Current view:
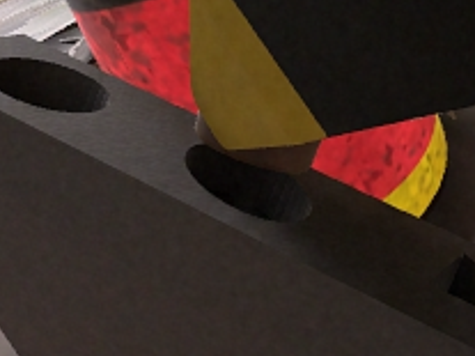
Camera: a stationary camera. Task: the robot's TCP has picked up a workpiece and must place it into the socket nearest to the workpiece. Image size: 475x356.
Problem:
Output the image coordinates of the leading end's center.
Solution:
[251, 150]
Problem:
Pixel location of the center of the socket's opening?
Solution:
[248, 178]
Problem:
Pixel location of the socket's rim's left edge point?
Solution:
[187, 150]
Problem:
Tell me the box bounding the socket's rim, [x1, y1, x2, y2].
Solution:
[184, 142, 310, 222]
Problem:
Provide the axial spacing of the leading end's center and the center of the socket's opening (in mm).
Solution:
6 mm
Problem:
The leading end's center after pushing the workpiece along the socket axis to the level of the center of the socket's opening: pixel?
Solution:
[241, 174]
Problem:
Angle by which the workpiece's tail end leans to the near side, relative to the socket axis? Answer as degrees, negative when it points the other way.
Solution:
-9
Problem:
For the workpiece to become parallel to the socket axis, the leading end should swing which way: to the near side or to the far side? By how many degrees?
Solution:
Far side, 9°
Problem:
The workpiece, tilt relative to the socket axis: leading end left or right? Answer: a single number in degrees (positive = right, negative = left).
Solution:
5
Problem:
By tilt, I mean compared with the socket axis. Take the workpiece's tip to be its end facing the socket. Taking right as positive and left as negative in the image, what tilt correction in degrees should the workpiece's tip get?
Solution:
-5°
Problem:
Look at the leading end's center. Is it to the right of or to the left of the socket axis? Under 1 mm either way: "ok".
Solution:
Left
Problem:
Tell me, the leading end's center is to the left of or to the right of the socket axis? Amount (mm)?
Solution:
Left, 2 mm
